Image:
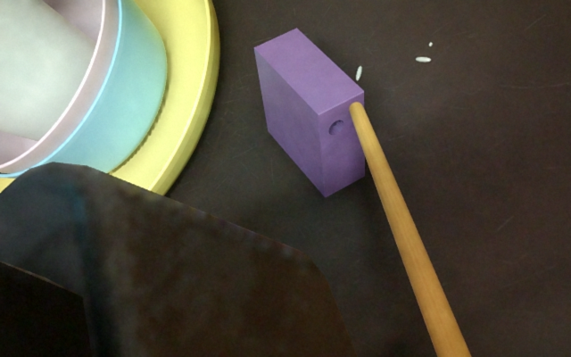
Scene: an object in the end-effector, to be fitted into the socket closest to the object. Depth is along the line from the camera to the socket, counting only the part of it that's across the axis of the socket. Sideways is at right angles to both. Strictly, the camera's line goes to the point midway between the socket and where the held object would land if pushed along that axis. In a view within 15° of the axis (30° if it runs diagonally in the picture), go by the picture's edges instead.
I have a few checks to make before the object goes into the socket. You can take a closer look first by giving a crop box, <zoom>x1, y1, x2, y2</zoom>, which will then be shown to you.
<zoom>320, 50, 440, 170</zoom>
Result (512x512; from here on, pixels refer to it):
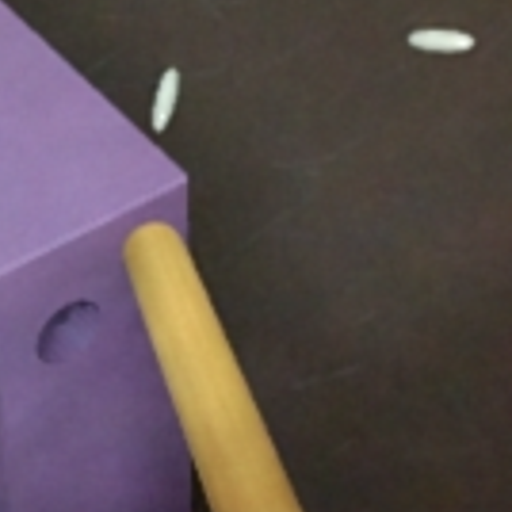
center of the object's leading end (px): (150, 242)
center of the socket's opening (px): (68, 332)
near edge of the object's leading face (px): (134, 223)
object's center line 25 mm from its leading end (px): (222, 426)
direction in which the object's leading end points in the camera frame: [-0.14, -0.64, 0.76]
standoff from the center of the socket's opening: 1.2 mm
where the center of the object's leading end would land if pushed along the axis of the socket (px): (141, 234)
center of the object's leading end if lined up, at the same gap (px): (77, 340)

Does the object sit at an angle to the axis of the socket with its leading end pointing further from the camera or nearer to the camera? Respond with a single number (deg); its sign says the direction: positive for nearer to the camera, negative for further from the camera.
-19

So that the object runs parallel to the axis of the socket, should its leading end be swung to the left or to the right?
left

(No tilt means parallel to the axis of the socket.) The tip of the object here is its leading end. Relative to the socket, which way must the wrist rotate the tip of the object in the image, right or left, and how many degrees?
Left, 15 degrees

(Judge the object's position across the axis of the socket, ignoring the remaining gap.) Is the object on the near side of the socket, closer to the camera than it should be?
Yes

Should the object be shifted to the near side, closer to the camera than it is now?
No
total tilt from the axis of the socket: 24°
